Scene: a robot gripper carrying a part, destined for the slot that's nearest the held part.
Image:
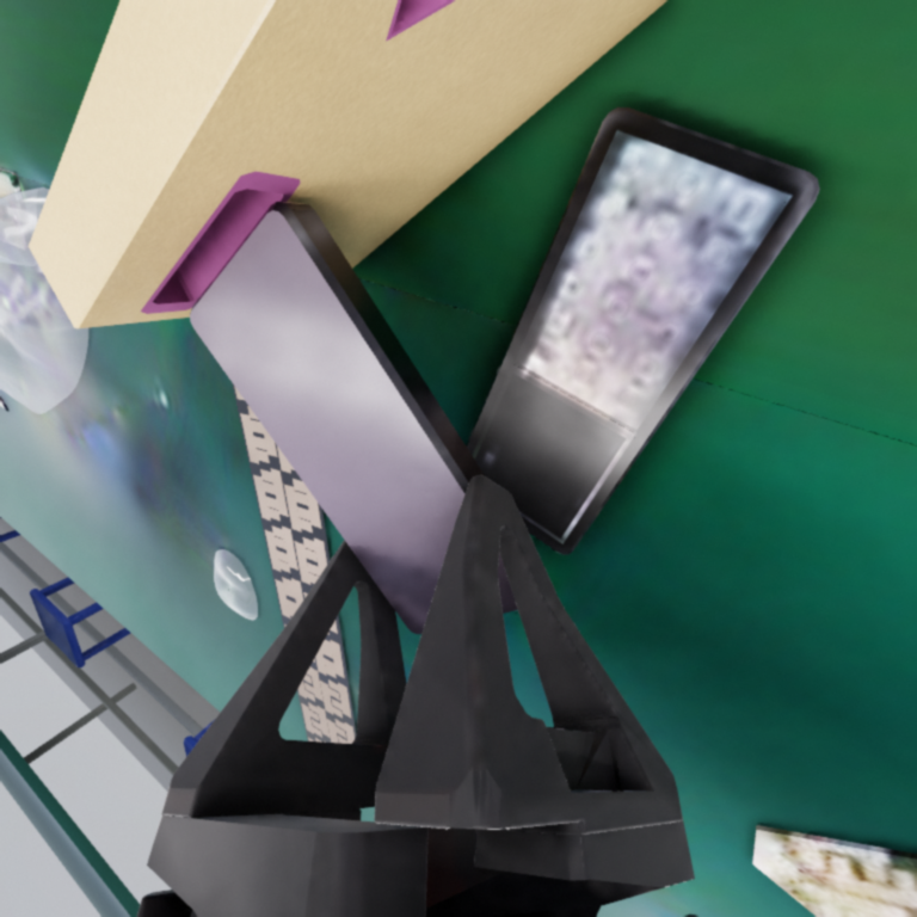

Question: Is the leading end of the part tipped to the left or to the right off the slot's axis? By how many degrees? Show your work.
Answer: Leading end at (239, 260)
50 mm back along its center line: (343, 413)
If it were straight, that would be at (323, 423)
The difference has a component of 22.7 px to the right
At about 3.51 px/mm, that's 22.7 / 3.51 = 6.5 mm
Its tail end leans asin(6.5 / 50) = 7° that way, so its leading end points to the left
So: Left, 7°

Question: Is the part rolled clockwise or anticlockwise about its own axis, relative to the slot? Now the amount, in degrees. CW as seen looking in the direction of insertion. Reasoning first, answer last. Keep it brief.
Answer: Across its leading end, its midline runs from (199, 310) to (289, 197)
Matched to the slot, that would run from (204, 309) to (283, 197)
So it's rolled about 4° clockwise
So: Clockwise, 4°
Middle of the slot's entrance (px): (213, 254)
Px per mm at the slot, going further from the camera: 1.8
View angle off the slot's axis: 65°
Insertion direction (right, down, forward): [-0.43, -0.90, -0.12]
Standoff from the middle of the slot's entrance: 3.6 mm
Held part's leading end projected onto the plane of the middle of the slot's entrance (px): (232, 247)
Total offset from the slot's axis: 5.5 mm
